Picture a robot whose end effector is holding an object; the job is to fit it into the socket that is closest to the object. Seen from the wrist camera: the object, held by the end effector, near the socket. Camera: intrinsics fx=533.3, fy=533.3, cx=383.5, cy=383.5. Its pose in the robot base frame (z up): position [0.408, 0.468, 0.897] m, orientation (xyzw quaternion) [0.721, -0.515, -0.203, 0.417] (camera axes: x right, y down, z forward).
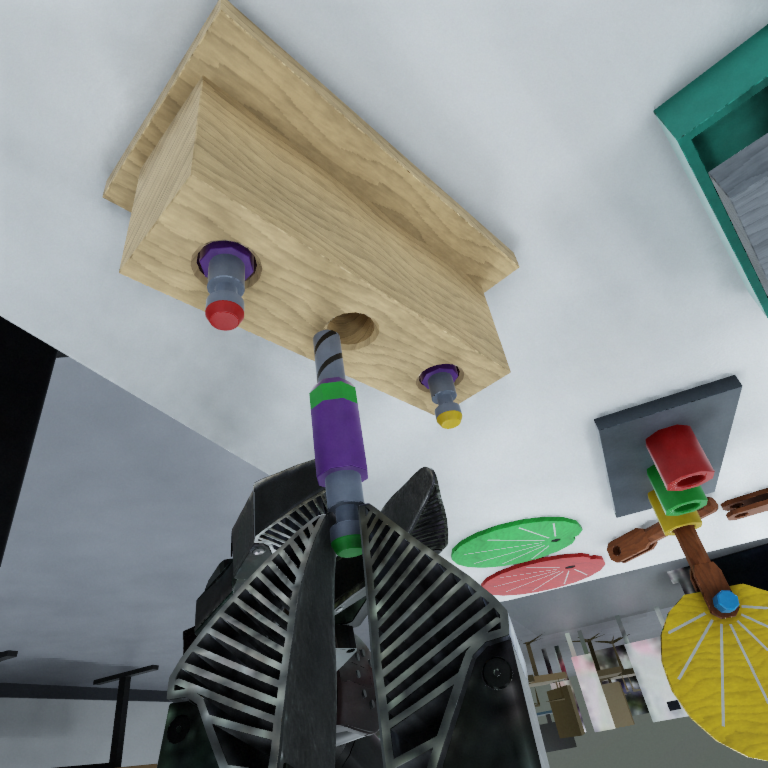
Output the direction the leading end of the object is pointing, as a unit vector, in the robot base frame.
[-0.01, 0.01, -1.00]
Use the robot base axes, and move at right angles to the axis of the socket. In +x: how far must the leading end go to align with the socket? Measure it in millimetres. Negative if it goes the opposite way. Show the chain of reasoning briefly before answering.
Move right ≈ 8.6 mm, along [0.40, -0.92, 0.00]
Move away from the camera ≈ 3.3 mm, along [-0.92, -0.40, 0.00]
x: 8.6 × 0.4 + 3.3 × -0.92 = 0.4 mm
Answer: +0.4
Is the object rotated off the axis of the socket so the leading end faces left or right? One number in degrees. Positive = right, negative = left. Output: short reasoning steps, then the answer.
Leading end at (325, 332)
50 mm back along its center line: (341, 465)
If it were straight, that would be at (338, 465)
The difference has a component of 2.4 px right
At about 3.56 px/mm, that's 2.4 / 3.56 = 0.7 mm
Its back end leans asin(0.7 / 50) = 1° that way, so its leading end points left
Answer: -1
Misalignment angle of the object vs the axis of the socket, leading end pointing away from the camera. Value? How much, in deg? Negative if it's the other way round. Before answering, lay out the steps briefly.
If it were straight, the object would be seen about 49° from end-on
It's seen about 49° from end-on
Its back end leans 49 - 49 = 0°
Answer: 0
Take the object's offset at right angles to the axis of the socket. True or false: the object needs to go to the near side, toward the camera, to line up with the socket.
False
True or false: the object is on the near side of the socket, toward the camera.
True
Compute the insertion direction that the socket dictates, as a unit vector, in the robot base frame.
[0.00, 0.00, -1.00]
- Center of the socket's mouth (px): (351, 332)
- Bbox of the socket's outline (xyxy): [324, 313, 377, 349]
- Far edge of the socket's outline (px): (352, 349)
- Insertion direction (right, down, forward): [-0.14, -0.81, 0.57]
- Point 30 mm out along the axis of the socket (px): (361, 405)
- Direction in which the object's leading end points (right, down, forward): [-0.15, -0.81, 0.57]
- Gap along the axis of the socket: 1.5 mm
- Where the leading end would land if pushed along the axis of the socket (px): (325, 328)
